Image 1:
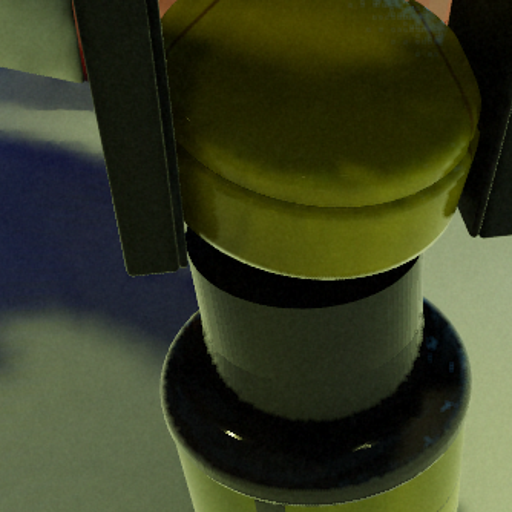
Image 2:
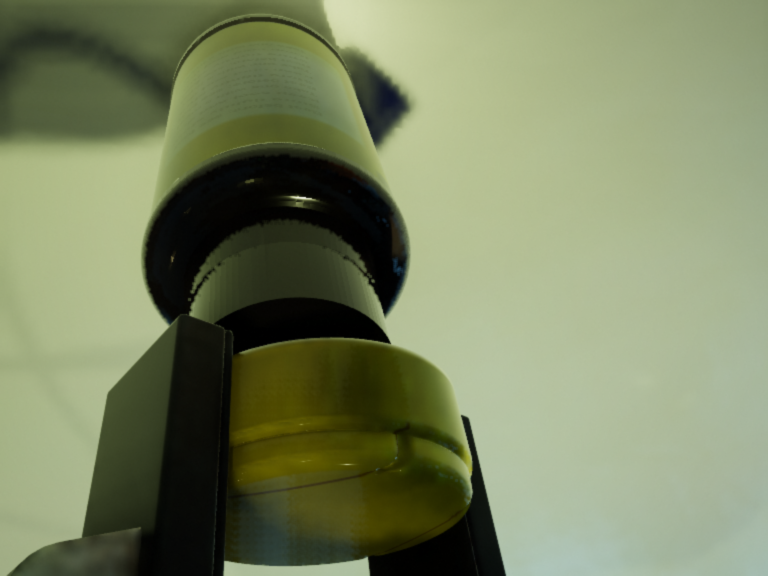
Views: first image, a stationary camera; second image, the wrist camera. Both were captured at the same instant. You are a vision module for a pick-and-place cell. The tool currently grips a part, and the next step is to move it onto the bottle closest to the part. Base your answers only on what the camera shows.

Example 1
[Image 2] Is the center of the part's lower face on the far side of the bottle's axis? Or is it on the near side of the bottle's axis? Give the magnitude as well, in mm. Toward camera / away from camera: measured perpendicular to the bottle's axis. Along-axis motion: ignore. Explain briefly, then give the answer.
Image 2: leading end at (319, 414), bottle at (291, 379)
Image 1: leading end at (313, 163), bottle at (306, 229)
Let g be the gap along the axis, d the offset away from image 2's camera, and s the offset to the right in image 2
s ≈ 3.5 mm
In image 2 it looks 5.5 mm out along the axis: 0.73 g + 0.68 d - 0.02 s = 5.5
In image 1 it looks 8.5 mm out along the axis: 0.81 g - 0.4 d + 0.44 s = 8.5
Solving: g = 8.3 mm, d = -0.7 mm
Answer: near side, 0.7 mm
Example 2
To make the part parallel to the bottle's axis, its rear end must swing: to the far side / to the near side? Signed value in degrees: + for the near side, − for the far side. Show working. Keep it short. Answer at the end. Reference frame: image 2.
Leading end at (319, 414)
10 mm back along its center line: (322, 480)
If it were straight, that would be at (325, 472)
The difference has a component of 9.4 px to the far side
At about 4.33 px/mm, that's 9.4 / 4.33 = 2.2 mm
Its rear end leans asin(2.2 / 10) = 13° that way, so its leading end points to the near side
Answer: 13
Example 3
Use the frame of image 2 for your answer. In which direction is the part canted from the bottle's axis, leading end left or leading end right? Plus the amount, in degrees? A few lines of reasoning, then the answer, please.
Leading end at (319, 414)
10 mm back along its center line: (322, 480)
If it were straight, that would be at (325, 472)
The difference has a component of 4.3 px left
At about 7.45 px/mm, that's 4.3 / 7.45 = 0.6 mm
Its rear end leans asin(0.6 / 10) = 3° that way, so its leading end points right
Answer: right, 3°
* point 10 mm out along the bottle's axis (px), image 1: (300, 166)
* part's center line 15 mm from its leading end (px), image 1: (321, 68)
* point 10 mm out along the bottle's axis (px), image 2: (296, 430)
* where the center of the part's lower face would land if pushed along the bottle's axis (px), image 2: (314, 373)
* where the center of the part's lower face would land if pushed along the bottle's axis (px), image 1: (318, 215)
